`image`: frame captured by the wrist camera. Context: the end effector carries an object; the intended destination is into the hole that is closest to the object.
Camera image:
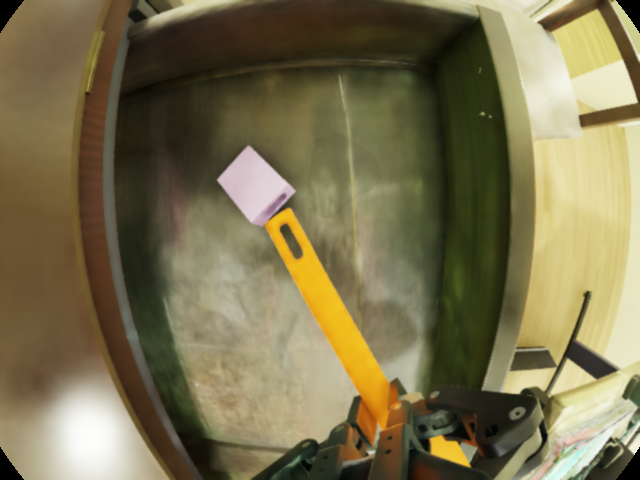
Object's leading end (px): (276, 215)
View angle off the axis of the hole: 60 degrees
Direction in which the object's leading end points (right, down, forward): [-0.49, -0.84, 0.22]
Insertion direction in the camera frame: [-0.66, -0.69, 0.30]
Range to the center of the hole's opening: 18.0 cm
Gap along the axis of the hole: 7.2 mm
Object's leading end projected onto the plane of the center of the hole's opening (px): (270, 208)
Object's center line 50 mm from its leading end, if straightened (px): (326, 270)
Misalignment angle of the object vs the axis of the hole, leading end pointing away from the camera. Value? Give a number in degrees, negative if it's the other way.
-5
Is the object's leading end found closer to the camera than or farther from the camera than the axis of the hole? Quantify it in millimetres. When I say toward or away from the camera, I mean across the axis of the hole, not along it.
Closer, 0.9 mm
